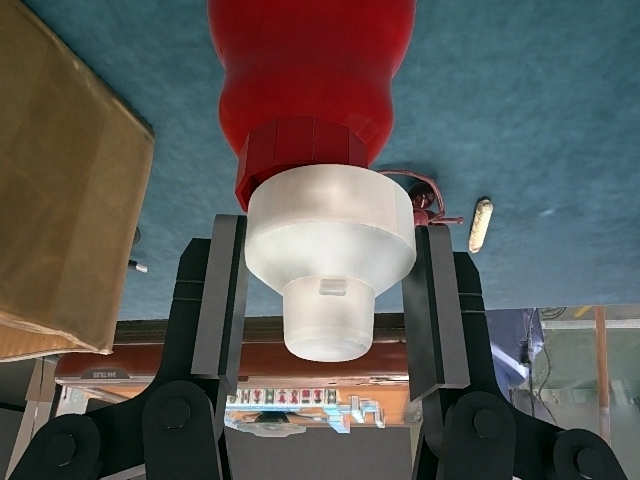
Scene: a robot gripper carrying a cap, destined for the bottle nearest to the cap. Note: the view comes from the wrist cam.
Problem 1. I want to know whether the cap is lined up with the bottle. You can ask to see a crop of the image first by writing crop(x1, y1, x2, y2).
crop(140, 80, 500, 440)
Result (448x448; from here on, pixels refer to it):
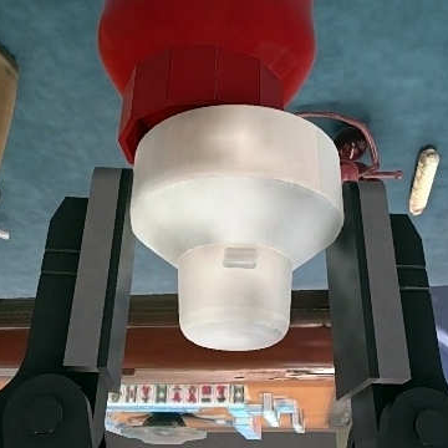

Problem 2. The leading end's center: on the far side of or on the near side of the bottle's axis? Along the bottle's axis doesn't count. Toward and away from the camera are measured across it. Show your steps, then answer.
Leading end at x=236, y=165, bottle at x=202, y=149
Gap along the axis ≈ 5.2 mm
Pushed straight on, it lands at x=236, y=143
Its miss has a component of 6.6 px to the near side
Scale that way ≈ 2.54 px/mm
Offset = 6.6 / 2.54 = 2.6 mm
Final answer: near side

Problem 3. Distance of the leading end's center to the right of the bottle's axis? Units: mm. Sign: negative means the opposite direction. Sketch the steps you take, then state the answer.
Leading end at x=236, y=165, bottle at x=202, y=149
Gap along the axis ≈ 5.2 mm
Pushed straight on, it lands at x=236, y=143
Its miss has a component of 34.5 px right
Scale that way ≈ 4.72 px/mm
Offset = 34.5 / 4.72 = 7.3 mm
Final answer: 7.3

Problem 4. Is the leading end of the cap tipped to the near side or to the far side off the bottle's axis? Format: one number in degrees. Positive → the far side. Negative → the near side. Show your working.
If it were straight, the cap would be seen about 59° from end-on
It's seen about 58° from end-on
Its tail end leans 59 - 58 = 1° to the near side, so its leading end points to the far side
Final answer: 1
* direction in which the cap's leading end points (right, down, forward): [0.02, -0.88, 0.47]
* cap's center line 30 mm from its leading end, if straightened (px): x=234, y=307
